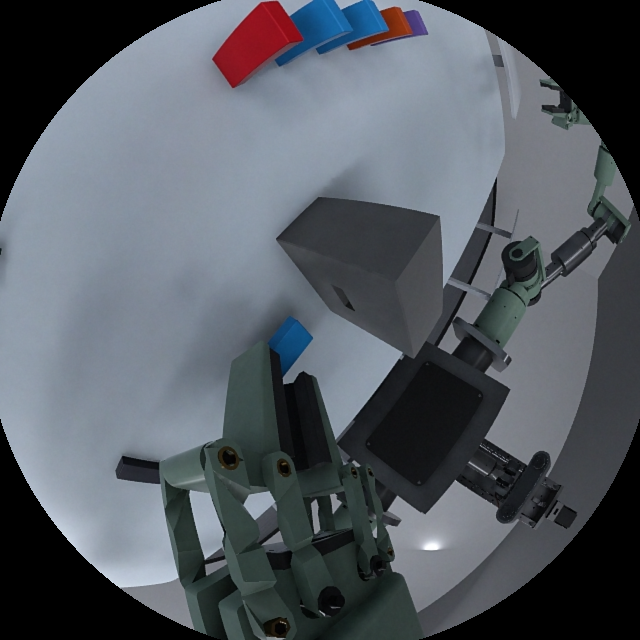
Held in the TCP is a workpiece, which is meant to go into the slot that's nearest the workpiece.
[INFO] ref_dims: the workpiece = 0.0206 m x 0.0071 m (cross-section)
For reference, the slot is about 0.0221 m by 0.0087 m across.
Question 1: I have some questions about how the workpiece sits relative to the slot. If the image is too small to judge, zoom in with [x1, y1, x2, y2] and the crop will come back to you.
[230, 230, 360, 360]
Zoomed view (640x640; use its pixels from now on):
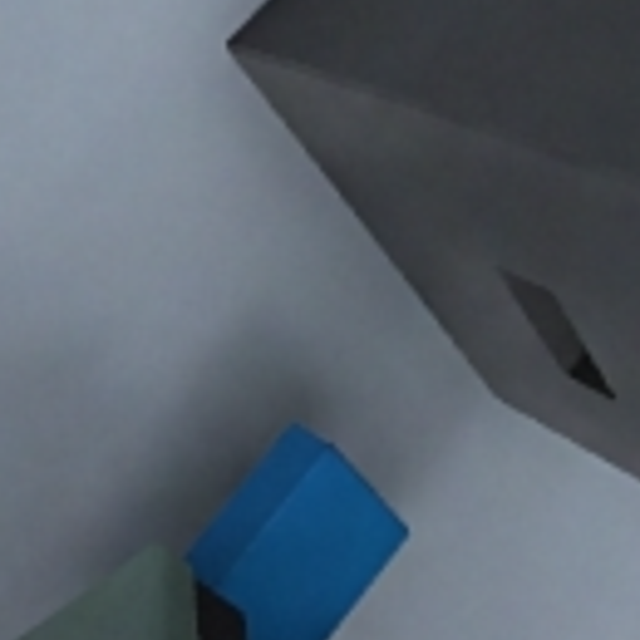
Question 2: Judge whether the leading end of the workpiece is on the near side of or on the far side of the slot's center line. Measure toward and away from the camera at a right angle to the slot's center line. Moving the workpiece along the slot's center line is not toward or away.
Far side
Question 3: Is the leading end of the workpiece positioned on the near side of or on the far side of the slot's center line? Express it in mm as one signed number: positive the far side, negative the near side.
6.8
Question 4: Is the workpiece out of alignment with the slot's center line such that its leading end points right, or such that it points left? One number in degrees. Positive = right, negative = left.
0
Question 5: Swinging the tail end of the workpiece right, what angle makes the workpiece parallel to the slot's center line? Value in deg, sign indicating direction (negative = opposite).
0
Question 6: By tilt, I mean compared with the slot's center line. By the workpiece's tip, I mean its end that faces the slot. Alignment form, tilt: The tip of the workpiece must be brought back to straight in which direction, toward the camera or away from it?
The tip must be brought back 4° toward the camera.
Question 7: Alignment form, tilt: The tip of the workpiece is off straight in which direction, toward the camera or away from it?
The tip is off straight by 4° away from the camera.
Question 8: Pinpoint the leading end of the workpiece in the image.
(355, 477)
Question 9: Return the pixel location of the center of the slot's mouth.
(558, 336)
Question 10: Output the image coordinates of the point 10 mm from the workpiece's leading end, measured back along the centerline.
(300, 548)
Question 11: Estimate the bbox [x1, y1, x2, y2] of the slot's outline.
[491, 263, 618, 403]
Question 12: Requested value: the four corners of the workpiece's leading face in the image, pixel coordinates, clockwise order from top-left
(292, 417), (335, 443), (414, 532), (373, 507)
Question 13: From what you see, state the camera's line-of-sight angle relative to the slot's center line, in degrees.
74
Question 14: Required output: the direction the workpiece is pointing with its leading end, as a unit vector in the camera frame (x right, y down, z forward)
[0.60, -0.77, 0.21]
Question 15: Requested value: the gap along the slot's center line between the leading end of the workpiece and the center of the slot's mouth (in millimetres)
25.3
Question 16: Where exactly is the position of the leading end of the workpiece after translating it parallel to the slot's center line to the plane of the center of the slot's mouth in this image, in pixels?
(494, 306)
